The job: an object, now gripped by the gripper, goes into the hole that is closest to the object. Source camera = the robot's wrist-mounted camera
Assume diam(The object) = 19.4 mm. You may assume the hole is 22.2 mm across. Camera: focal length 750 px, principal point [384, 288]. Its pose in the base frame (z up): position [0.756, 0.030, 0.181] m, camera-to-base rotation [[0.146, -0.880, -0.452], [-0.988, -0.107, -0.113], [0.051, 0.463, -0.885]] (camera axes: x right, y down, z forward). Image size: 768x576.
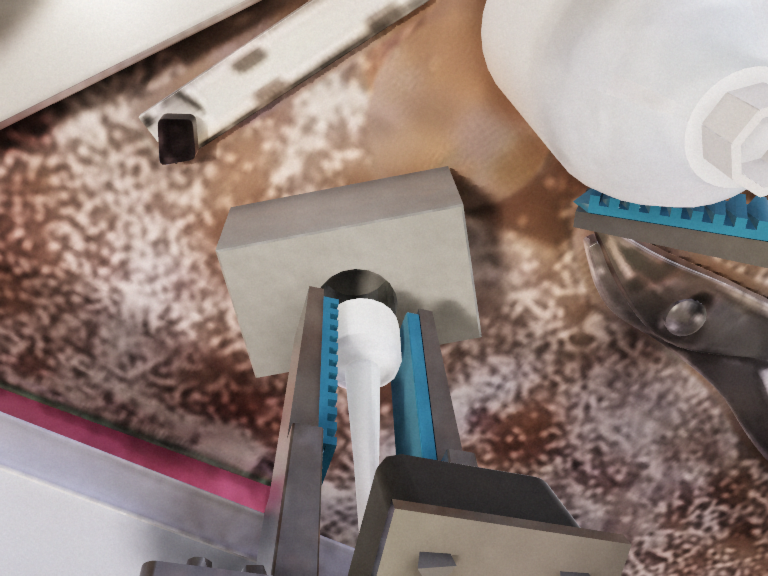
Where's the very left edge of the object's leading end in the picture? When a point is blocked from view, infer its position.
[322, 329]
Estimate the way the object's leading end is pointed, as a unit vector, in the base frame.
[0.17, 0.03, -0.98]
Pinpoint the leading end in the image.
[360, 327]
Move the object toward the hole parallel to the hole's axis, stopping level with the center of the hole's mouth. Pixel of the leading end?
[359, 299]
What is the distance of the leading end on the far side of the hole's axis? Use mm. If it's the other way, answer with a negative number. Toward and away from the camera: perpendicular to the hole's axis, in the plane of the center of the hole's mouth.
-2.0
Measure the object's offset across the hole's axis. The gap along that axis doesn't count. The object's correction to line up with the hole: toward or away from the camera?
Away
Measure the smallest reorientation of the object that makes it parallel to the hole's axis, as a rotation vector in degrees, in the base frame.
[-2, 10, 0]
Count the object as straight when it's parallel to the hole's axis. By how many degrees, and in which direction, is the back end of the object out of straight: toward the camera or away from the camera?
10°, away from the camera
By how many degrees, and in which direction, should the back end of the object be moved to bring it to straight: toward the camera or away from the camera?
10°, toward the camera
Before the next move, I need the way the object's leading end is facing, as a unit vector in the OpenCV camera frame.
[-0.05, -0.61, 0.79]
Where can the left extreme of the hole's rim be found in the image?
[315, 307]
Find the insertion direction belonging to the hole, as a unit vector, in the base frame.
[0.00, 0.00, -1.00]
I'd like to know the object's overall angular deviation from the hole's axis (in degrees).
10°
